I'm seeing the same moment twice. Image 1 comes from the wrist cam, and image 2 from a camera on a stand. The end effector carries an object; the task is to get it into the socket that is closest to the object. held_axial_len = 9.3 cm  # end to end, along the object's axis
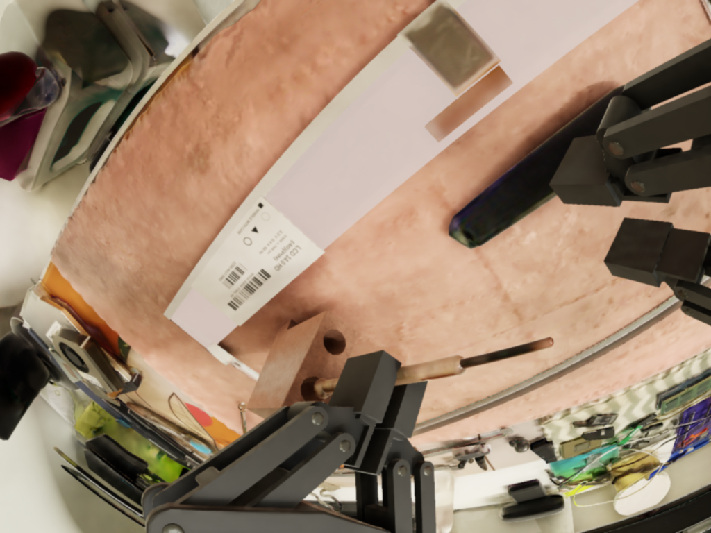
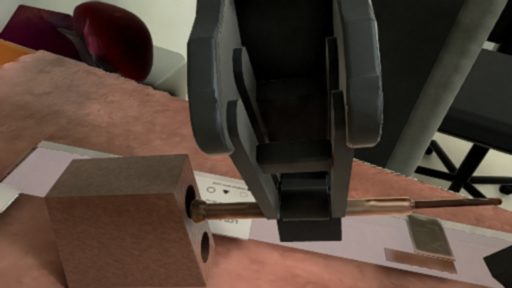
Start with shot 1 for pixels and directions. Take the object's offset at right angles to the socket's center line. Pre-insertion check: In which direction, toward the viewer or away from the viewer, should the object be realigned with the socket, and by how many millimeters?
Toward the viewer, 3.1 mm
